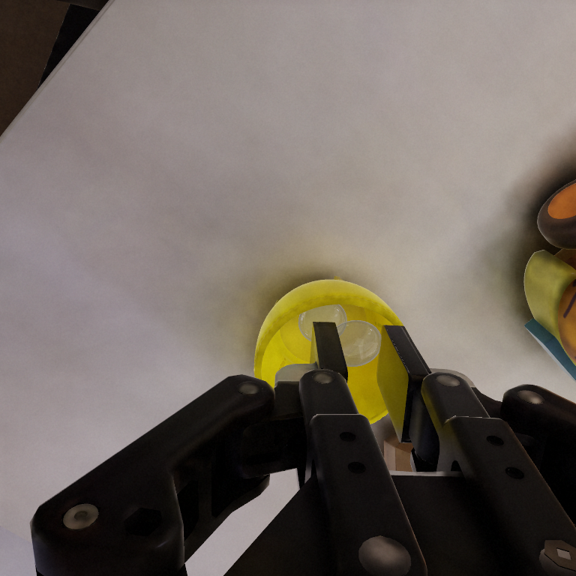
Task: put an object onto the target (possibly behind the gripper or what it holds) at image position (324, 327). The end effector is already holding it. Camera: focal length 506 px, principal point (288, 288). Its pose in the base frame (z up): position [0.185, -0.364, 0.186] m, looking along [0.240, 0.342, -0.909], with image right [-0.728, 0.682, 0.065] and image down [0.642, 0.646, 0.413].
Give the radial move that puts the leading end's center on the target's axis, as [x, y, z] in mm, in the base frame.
[11.4, 3.0, 0.0]
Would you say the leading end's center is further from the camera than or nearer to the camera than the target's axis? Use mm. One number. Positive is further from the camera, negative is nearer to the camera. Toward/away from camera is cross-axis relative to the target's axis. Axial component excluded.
-8
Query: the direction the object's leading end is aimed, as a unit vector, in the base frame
[-0.22, -0.16, -0.96]
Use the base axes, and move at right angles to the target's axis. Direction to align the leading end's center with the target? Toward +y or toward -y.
+y
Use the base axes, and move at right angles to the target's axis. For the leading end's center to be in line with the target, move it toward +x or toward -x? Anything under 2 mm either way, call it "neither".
+x
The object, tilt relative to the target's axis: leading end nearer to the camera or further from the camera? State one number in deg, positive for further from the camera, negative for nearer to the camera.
-14
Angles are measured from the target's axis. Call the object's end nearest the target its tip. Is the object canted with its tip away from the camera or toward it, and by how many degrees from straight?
Tip toward the camera, 14°
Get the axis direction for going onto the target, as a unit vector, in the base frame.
[0.00, 0.00, -1.00]
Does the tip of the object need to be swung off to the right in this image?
No.
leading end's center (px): (353, 338)
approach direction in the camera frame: [-0.07, -0.41, 0.91]
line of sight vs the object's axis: 46 deg
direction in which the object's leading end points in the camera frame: [-0.01, -0.64, 0.77]
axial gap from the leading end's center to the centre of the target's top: 26 mm
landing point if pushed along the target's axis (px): (340, 304)
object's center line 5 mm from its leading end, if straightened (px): (355, 345)
